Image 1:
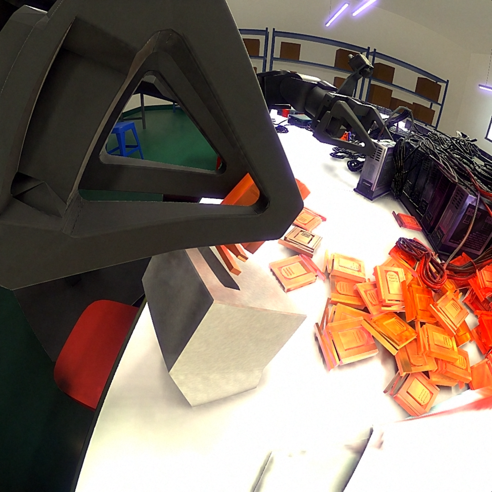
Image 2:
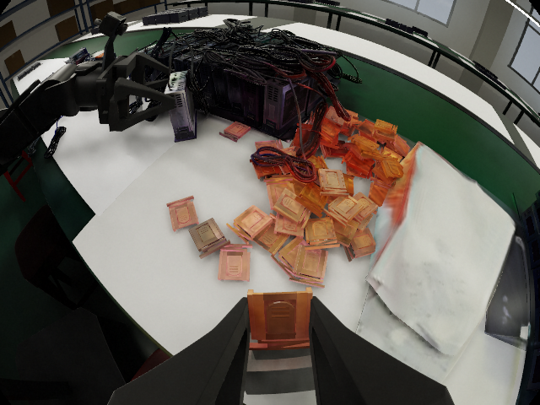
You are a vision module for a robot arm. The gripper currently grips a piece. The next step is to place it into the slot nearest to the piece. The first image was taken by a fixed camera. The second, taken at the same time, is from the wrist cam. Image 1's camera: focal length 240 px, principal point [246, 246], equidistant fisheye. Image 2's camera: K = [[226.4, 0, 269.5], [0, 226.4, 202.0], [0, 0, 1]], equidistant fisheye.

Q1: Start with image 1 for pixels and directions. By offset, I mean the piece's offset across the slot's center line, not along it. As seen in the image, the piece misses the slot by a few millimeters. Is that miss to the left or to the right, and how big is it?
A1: To the left, 0.9 mm

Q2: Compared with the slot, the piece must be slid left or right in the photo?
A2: Right

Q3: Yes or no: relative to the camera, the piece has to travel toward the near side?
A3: Yes

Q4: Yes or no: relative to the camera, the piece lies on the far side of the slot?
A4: Yes

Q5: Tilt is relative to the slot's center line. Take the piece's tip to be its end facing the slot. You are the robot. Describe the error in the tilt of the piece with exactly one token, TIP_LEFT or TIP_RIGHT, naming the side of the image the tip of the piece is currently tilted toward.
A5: TIP_LEFT
